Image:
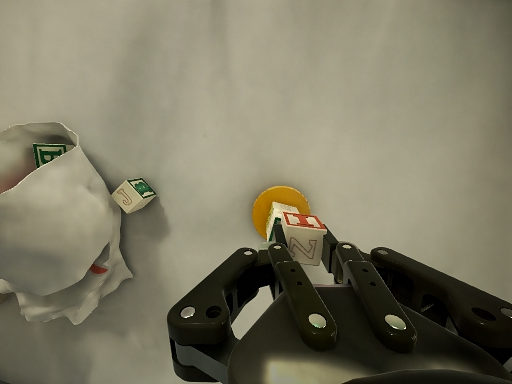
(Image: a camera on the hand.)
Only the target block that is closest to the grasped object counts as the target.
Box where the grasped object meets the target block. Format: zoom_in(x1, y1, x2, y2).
zoom_in(260, 180, 360, 280)
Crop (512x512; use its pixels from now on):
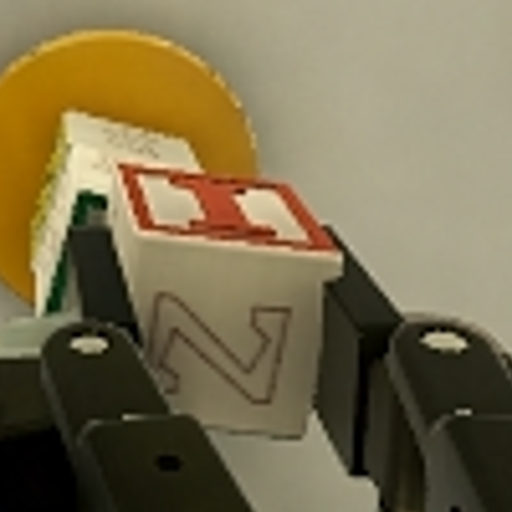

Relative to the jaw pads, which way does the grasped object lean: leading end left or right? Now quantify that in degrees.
0°

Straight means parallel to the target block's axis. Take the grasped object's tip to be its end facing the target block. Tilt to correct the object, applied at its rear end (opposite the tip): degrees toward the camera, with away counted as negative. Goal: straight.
3°

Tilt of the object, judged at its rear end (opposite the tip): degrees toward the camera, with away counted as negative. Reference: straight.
-3°

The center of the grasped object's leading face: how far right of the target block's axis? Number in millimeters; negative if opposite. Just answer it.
+10

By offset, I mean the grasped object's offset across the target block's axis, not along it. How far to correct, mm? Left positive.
10 mm

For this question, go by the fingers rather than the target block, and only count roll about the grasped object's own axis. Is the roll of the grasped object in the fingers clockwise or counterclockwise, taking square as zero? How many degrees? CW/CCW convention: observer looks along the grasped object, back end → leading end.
clockwise, 8°

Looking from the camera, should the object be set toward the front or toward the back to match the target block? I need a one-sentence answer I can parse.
It should be set toward the back.

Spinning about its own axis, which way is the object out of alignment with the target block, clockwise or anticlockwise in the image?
It's out anticlockwise.

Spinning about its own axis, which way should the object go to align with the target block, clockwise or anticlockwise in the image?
It should go clockwise.
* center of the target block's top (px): (136, 285)
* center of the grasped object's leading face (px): (187, 253)
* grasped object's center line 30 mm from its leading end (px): (222, 339)
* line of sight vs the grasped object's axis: 26°
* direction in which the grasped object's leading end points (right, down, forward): [0.03, -0.23, 0.97]
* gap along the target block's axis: 4 mm
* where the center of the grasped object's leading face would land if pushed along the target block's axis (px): (184, 246)
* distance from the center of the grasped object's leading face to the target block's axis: 11 mm
